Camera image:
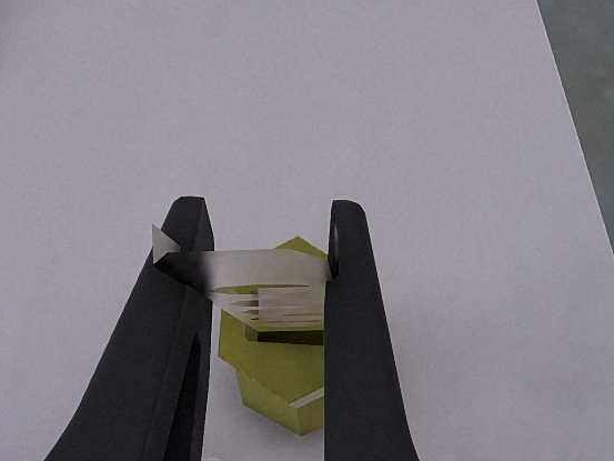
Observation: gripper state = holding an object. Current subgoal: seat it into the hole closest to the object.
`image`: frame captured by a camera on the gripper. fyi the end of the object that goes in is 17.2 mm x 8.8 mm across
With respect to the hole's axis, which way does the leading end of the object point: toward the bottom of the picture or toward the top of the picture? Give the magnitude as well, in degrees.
Up, 1 degree
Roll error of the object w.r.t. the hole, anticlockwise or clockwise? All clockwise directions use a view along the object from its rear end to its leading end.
Anticlockwise
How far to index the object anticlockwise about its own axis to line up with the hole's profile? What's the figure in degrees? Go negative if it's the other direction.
-5
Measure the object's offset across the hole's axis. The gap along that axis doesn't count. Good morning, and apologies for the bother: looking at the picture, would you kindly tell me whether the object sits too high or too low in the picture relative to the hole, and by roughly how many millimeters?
Too high, by 0.9 mm
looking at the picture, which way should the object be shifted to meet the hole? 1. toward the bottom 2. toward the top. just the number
1
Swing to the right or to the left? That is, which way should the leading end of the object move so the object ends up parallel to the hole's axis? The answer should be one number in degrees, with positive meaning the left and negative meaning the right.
+1
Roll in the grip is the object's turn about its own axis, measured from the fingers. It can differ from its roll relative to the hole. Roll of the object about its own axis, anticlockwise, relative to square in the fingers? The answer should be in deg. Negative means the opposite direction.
+4
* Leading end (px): x=301, y=308
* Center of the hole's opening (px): x=293, y=318
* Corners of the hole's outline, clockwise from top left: x=247, y=290, x=342, y=296, x=339, y=346, x=244, y=340
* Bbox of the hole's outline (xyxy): [244, 290, 342, 346]
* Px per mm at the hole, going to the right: 5.3
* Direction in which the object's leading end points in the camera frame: [0.14, 0.18, 0.97]
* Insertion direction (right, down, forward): [0.13, 0.19, 0.97]
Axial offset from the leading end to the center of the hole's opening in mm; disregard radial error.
Can't tell exactly from nearly end-on: about 0 to 16 mm. A look from the side would settle it.
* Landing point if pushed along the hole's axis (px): x=303, y=313
